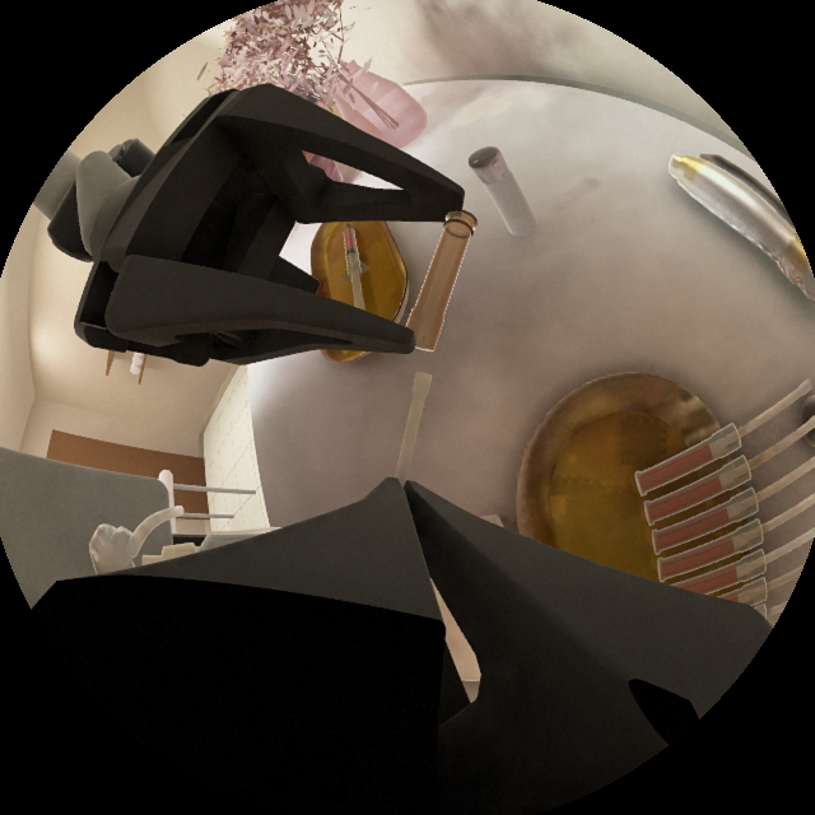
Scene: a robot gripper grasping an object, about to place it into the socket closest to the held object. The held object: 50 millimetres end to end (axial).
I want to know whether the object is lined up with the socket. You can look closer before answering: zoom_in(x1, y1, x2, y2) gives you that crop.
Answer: zoom_in(360, 330, 520, 490)
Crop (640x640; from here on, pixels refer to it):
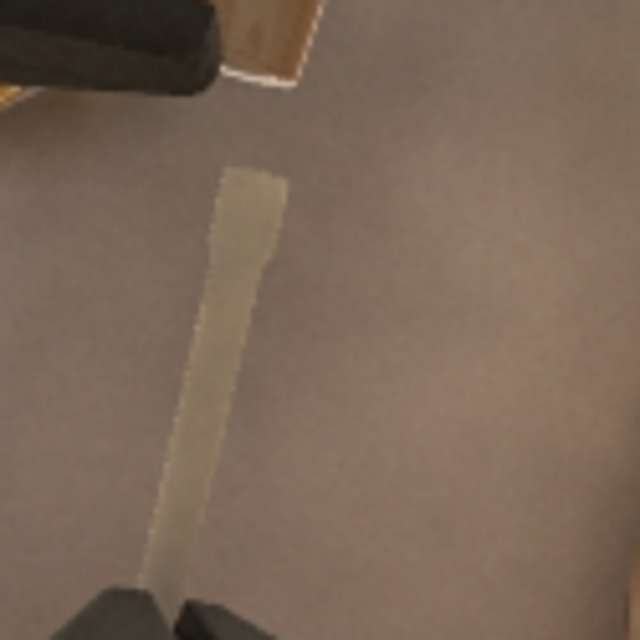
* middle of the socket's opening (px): (230, 59)
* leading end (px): (257, 170)
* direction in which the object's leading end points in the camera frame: [0.21, -0.97, -0.13]
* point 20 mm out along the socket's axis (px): (143, 350)
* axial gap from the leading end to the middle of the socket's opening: 7 mm
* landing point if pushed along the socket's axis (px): (288, 68)
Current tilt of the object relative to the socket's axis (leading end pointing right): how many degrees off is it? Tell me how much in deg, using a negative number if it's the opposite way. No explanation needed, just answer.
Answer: -4
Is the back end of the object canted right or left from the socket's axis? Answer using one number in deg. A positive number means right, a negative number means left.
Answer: +4
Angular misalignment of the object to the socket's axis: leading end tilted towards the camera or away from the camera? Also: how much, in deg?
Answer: 5° towards
